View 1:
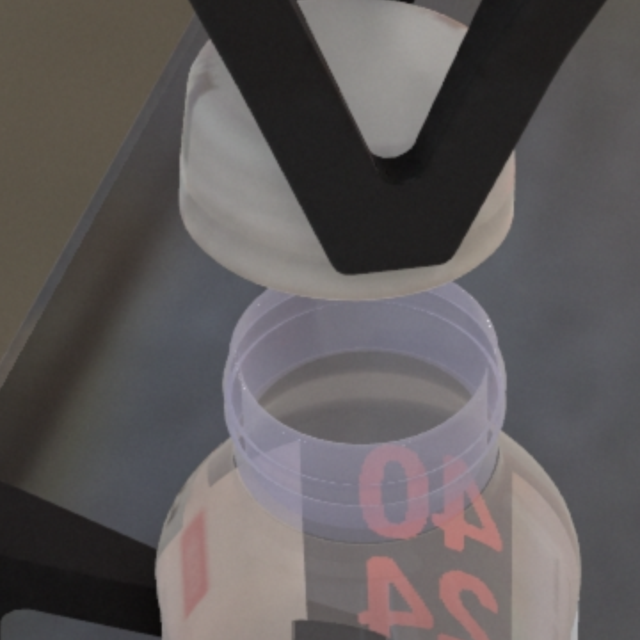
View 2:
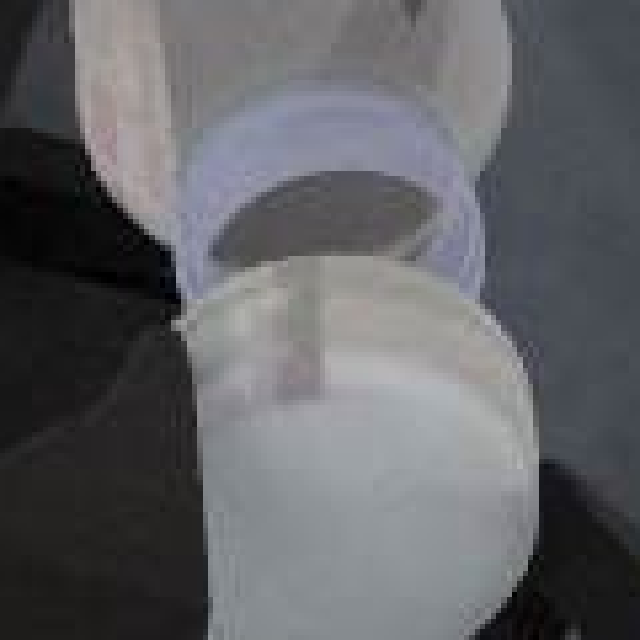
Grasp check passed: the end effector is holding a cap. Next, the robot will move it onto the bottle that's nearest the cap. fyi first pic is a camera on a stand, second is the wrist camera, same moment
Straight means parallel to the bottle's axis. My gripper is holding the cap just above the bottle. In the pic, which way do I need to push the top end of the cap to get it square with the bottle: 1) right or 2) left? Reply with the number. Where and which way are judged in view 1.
2
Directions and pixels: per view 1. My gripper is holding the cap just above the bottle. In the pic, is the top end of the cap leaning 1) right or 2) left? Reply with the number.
1
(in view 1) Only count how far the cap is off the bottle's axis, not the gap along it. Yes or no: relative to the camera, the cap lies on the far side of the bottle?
Yes
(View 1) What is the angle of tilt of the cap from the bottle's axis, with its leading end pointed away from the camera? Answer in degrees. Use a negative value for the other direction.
-10.0
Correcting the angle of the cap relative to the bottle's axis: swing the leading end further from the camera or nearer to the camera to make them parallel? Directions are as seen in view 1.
further
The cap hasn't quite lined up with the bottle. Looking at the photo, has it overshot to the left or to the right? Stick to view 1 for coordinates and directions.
It has overshot to the left.
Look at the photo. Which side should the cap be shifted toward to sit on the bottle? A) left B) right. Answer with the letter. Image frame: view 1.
B
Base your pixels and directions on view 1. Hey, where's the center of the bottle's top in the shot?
(363, 350)
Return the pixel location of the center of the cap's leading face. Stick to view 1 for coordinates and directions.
(346, 210)
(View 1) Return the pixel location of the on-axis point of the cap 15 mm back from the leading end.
(349, 108)
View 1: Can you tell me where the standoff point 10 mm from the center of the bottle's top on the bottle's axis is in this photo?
(362, 295)
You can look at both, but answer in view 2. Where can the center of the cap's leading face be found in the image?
(334, 419)
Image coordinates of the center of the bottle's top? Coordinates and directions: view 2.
(337, 287)
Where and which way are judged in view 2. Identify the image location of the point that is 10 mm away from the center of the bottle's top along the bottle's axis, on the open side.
(349, 343)
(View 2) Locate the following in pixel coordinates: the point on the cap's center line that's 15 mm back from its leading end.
(336, 505)
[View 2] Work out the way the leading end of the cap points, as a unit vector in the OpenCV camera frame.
[0.01, -0.60, 0.80]
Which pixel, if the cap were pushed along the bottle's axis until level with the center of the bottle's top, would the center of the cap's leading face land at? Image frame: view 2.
(308, 288)
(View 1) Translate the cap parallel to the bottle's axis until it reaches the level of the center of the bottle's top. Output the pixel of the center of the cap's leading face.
(350, 335)
